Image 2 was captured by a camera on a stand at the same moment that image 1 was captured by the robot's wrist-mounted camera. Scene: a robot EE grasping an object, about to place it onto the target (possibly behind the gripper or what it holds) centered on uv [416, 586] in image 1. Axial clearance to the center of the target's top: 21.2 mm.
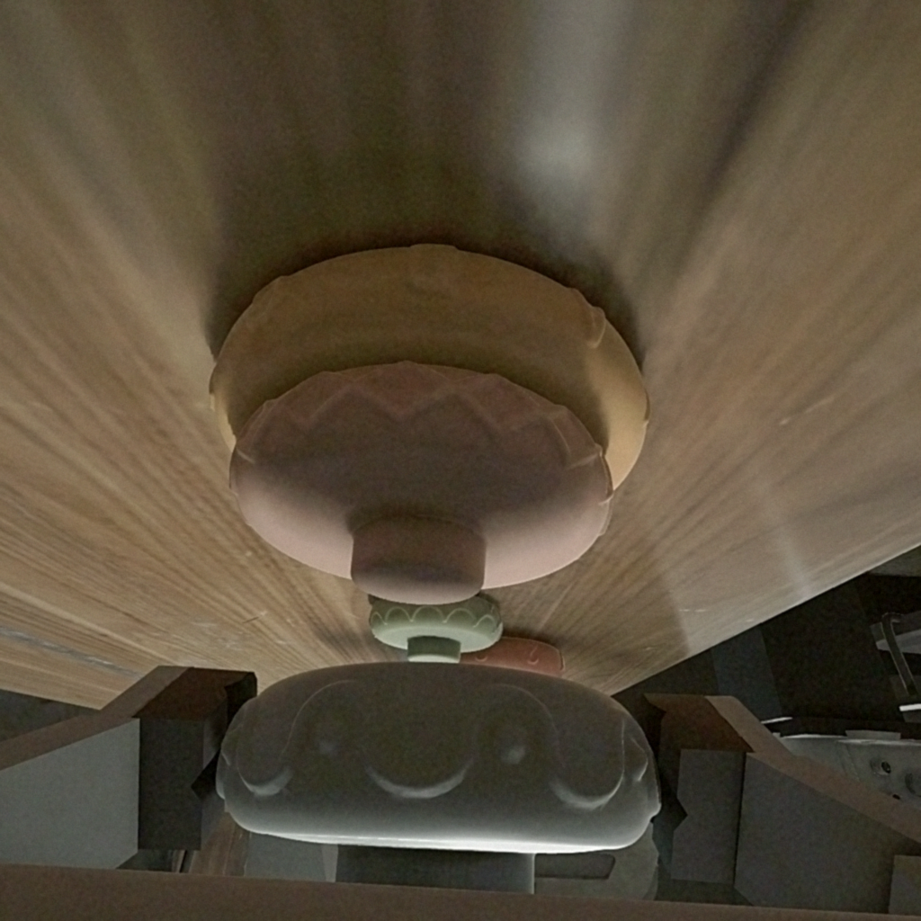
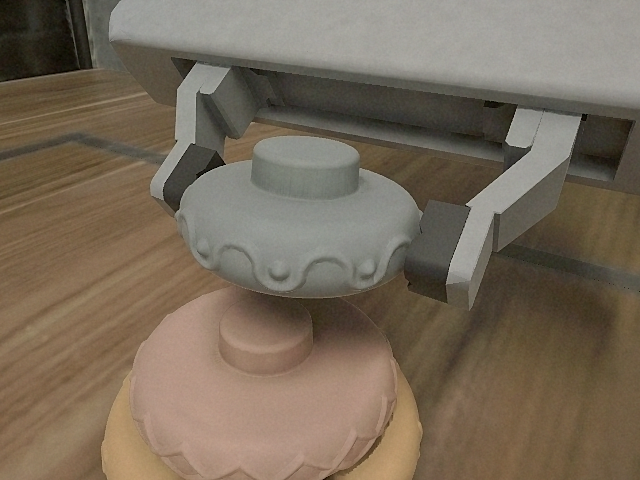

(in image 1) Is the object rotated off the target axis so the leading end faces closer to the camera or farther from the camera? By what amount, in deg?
5° farther

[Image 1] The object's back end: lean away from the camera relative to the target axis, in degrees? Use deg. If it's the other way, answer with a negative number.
-5

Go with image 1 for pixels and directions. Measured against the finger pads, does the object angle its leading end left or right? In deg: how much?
1° left
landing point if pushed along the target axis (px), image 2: [299, 312]
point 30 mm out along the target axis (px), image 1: [400, 768]
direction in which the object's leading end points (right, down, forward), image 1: [0.04, -0.80, 0.60]
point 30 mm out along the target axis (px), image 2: [263, 221]
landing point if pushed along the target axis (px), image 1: [450, 576]
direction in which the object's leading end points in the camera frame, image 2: [-0.08, 0.91, 0.41]
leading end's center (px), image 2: [300, 247]
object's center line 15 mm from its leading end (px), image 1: [437, 820]
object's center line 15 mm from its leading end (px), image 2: [304, 193]
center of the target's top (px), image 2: [265, 318]

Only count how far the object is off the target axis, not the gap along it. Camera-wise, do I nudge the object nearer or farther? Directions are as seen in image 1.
farther

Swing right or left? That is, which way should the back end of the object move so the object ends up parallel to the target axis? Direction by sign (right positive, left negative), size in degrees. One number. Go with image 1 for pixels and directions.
0

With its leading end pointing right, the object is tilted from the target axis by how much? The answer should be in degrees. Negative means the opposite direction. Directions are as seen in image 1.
0
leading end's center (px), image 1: [443, 705]

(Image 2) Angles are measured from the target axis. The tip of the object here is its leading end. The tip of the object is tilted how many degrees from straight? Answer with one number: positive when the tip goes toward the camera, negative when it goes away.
+4°

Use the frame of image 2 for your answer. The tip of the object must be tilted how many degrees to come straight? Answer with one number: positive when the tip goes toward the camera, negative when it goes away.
-4°

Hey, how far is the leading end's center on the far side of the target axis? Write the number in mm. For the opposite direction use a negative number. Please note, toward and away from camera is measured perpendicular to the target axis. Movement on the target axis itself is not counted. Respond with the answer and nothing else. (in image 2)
+2.3
